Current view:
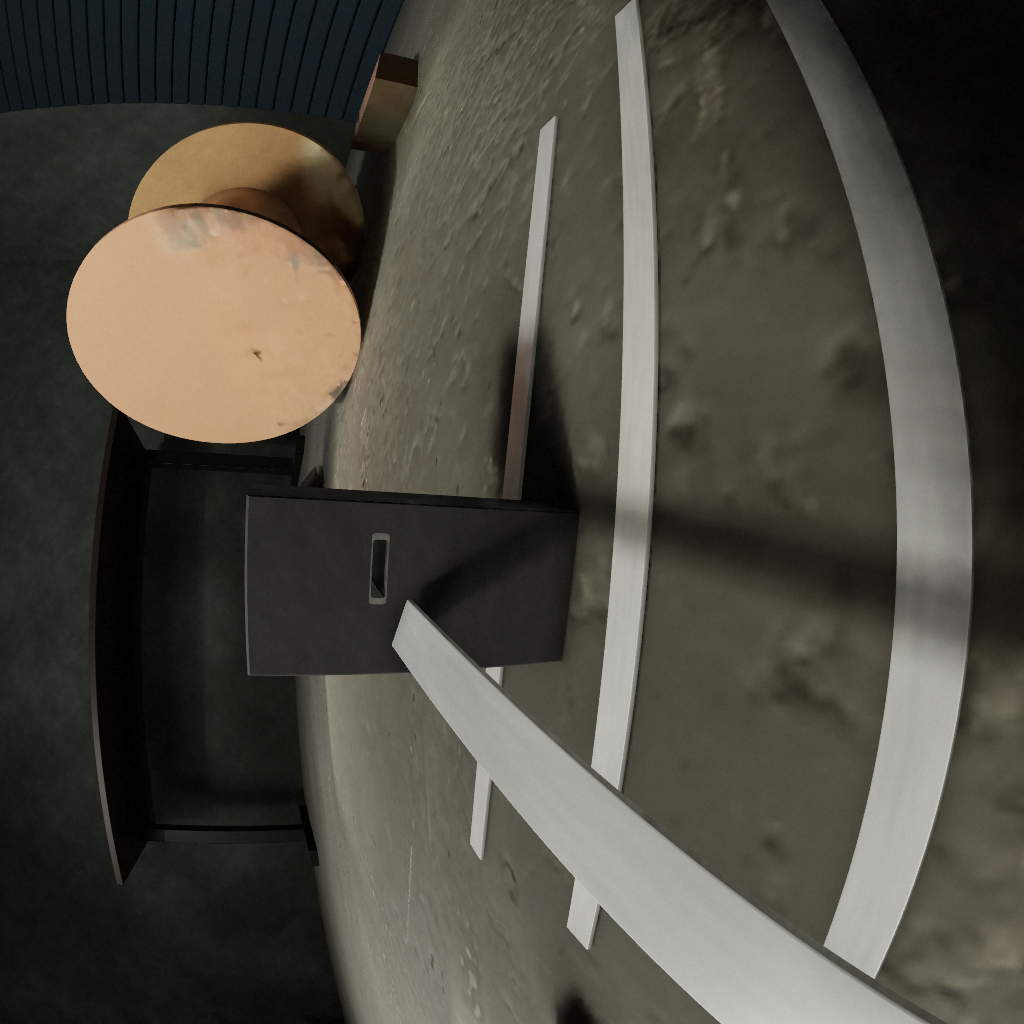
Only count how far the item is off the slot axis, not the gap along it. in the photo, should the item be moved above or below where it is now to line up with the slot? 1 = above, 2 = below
1
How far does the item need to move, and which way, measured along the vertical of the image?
15 mm toward the top
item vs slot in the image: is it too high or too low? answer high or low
low
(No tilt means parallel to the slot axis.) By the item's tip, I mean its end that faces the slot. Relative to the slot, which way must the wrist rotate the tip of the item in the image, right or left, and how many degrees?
Right, 1.7 degrees
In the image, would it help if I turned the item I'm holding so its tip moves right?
Yes
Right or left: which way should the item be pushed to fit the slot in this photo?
It should be pushed to the left.
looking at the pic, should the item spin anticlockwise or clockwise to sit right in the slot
anticlockwise
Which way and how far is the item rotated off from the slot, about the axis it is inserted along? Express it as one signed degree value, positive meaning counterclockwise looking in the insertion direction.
-16.2°
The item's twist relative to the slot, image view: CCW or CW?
CW
